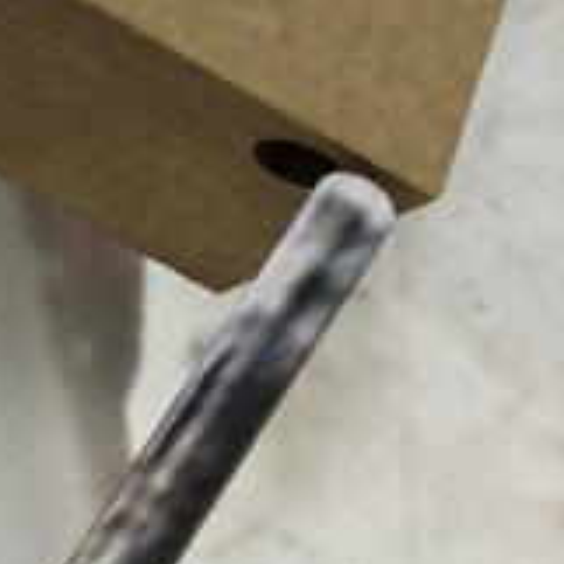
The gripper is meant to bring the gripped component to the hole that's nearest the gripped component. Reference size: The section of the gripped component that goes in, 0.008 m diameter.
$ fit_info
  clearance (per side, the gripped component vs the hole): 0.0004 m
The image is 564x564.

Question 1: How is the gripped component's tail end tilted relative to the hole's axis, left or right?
left
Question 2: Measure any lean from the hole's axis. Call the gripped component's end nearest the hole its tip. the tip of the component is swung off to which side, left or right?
right
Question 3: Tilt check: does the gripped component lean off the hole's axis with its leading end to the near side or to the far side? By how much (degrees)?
15° to the far side
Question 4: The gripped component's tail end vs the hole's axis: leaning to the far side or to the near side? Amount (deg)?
15° to the near side
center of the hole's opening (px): (298, 164)
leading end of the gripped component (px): (360, 199)
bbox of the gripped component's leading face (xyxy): [320, 166, 399, 232]
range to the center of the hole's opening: 37.6 cm
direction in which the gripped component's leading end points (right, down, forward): [0.43, -0.67, 0.60]
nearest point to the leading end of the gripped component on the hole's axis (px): (291, 184)
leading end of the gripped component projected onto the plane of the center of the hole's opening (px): (366, 179)
